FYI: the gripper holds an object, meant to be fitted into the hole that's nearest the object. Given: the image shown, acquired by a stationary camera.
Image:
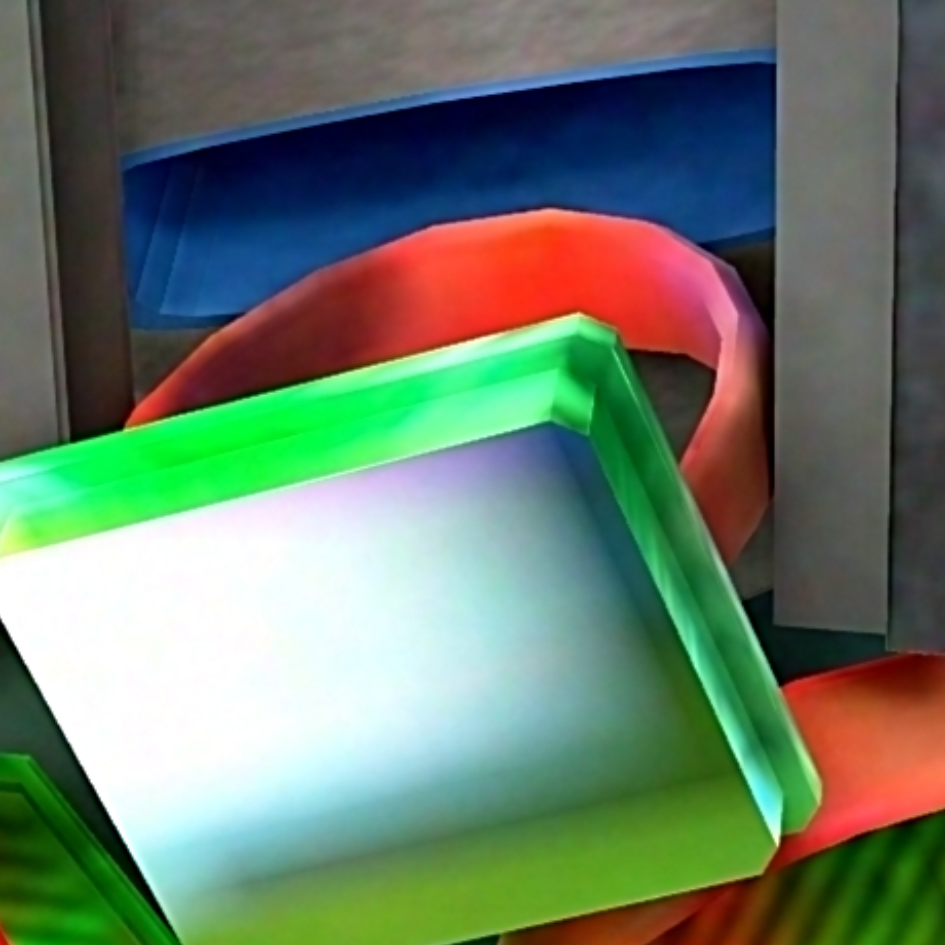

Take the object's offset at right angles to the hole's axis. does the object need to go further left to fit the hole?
yes

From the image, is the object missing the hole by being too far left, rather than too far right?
No

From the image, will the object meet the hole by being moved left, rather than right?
Yes

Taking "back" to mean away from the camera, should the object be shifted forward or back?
forward

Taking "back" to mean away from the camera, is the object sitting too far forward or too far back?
too far back

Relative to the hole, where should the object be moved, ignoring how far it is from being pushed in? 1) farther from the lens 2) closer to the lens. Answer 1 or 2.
2
